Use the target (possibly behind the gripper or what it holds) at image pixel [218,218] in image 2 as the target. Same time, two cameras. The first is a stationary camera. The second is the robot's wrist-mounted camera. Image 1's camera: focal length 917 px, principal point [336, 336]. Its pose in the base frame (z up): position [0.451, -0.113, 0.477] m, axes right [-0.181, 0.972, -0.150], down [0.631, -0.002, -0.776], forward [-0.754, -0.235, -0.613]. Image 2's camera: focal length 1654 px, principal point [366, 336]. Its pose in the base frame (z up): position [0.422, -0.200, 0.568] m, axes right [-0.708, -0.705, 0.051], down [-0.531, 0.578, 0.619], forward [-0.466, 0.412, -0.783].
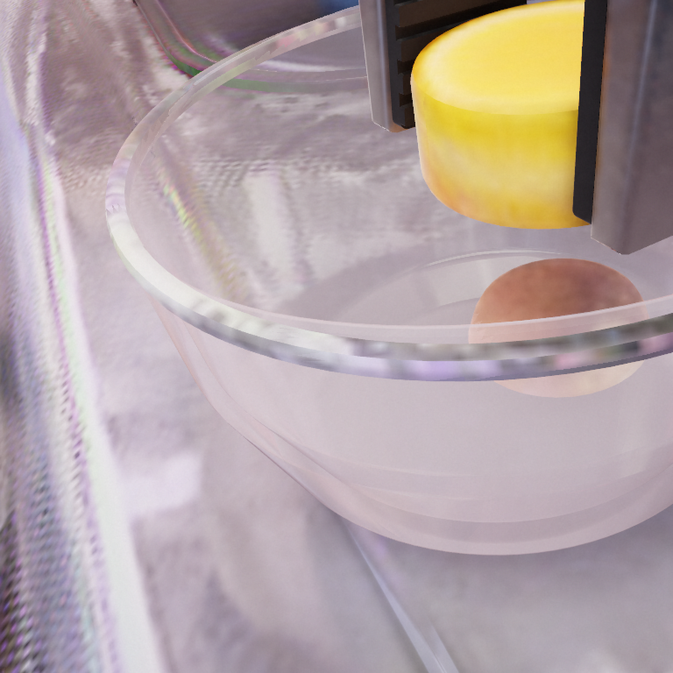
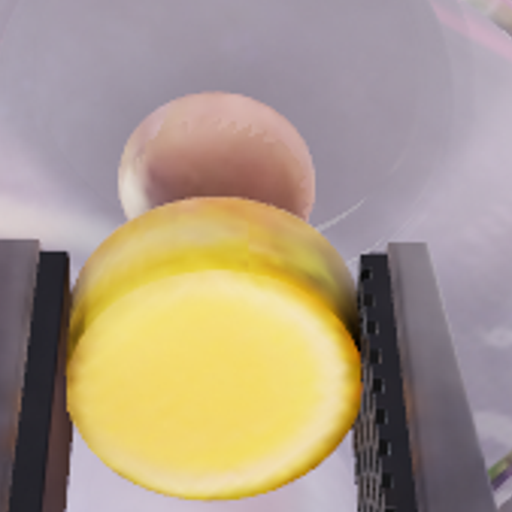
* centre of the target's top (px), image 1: [557, 288]
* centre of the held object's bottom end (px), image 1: [554, 160]
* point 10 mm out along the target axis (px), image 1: [557, 225]
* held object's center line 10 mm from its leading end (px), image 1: [551, 84]
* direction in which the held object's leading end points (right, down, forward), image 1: [0.19, 0.76, 0.63]
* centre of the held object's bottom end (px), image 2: [215, 313]
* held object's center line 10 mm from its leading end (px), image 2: [213, 367]
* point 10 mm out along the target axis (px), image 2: [216, 266]
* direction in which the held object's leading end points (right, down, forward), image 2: [-0.06, -0.58, 0.81]
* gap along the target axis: 0.019 m
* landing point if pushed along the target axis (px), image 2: [218, 216]
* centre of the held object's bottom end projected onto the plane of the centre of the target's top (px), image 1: [555, 289]

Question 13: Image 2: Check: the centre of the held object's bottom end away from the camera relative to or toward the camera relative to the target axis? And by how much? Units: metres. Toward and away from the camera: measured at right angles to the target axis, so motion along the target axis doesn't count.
0.000 m

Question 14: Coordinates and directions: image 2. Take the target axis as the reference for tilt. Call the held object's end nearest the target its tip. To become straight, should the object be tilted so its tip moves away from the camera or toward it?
It should be tilted so its tip moves toward the camera.

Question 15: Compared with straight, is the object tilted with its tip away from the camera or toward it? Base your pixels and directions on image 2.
It's tilted with its tip away from the camera.

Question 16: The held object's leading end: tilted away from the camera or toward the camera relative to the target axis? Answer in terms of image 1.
away
